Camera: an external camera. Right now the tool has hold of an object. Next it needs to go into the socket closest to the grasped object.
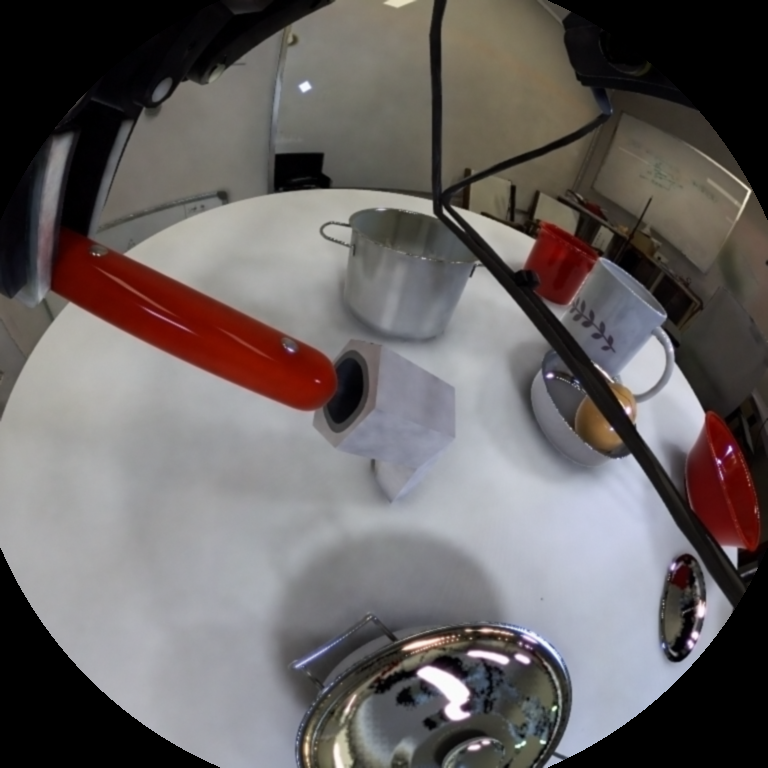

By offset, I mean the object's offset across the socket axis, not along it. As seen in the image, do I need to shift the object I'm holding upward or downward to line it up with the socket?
upward
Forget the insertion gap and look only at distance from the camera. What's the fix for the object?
Move it away from the camera.
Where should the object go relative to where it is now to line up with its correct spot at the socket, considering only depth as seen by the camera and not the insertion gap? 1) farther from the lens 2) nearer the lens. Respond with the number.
1
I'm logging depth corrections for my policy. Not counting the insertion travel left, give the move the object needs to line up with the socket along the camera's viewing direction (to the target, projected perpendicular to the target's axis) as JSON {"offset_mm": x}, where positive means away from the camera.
{"offset_mm": 3.6}
